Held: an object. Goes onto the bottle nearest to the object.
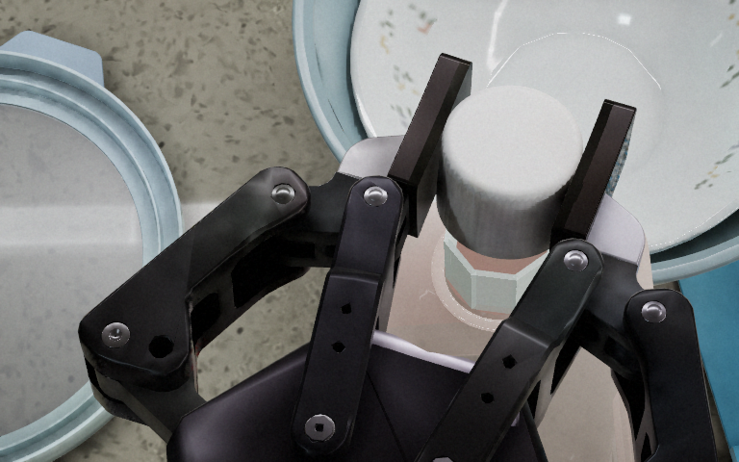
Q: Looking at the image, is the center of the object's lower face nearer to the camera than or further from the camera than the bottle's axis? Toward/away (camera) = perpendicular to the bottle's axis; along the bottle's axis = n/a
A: further

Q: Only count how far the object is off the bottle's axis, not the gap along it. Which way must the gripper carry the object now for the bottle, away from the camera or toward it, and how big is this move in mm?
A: Toward the camera, 4.7 mm.

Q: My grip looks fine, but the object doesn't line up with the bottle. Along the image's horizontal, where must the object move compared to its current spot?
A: To the left of it.

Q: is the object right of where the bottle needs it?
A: yes

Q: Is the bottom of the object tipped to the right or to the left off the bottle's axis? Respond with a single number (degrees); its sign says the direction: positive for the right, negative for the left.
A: -3

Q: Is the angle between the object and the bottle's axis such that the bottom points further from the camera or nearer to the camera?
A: nearer

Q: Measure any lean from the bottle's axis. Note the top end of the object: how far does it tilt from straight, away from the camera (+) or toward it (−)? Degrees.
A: 9°

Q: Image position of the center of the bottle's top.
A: (501, 227)

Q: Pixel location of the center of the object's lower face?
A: (506, 201)

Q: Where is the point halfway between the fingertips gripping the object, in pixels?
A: (537, 101)

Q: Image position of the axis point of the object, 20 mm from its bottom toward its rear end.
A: (512, 150)

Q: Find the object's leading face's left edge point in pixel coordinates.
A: (435, 197)

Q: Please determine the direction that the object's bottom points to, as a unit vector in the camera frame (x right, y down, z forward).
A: [0.00, 0.54, 0.84]

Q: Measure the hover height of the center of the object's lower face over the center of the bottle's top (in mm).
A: 4.0 mm

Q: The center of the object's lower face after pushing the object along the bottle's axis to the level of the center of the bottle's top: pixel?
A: (506, 208)

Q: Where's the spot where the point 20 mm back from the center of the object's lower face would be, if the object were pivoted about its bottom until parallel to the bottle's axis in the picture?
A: (507, 162)
